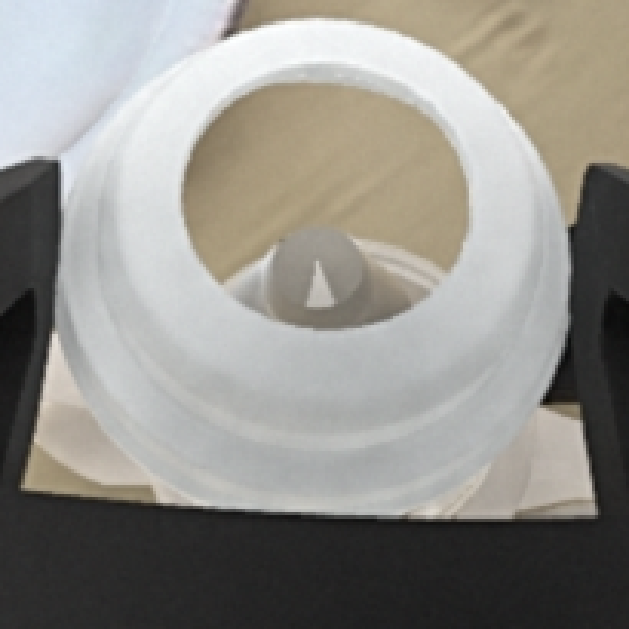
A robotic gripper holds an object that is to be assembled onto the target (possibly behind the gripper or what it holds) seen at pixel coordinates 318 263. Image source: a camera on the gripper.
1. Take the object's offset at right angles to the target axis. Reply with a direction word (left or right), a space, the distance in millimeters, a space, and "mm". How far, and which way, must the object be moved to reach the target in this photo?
right 0.7 mm
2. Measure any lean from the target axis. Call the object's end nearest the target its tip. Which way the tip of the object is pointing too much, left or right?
It points too much to the left.
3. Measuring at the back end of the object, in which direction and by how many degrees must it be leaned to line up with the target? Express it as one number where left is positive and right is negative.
+4.1°
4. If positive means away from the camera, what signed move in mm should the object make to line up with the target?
+3.6 mm
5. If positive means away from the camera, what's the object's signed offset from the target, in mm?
-3.6 mm
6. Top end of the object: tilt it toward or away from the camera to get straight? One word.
away
